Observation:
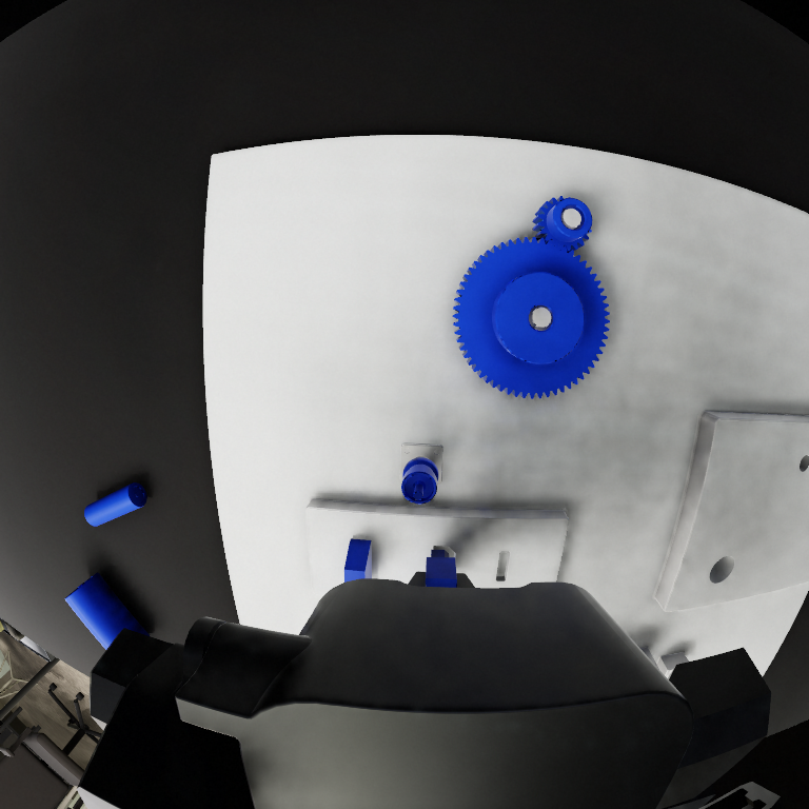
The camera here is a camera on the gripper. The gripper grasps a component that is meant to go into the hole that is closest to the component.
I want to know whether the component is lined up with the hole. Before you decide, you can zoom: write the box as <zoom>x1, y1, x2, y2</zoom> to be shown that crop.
<zoom>360, 510, 470, 620</zoom>
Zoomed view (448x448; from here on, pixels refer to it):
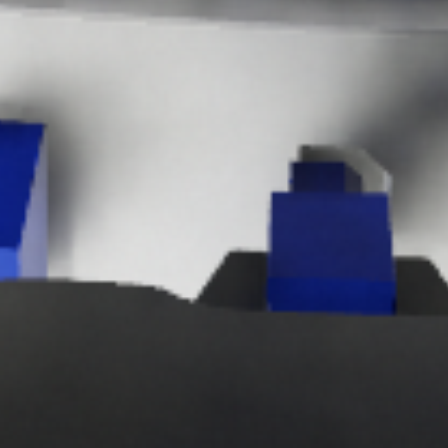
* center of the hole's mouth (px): (341, 218)
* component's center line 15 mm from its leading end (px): (324, 300)
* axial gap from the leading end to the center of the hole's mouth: 1.3 mm
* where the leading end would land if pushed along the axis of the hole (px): (323, 217)
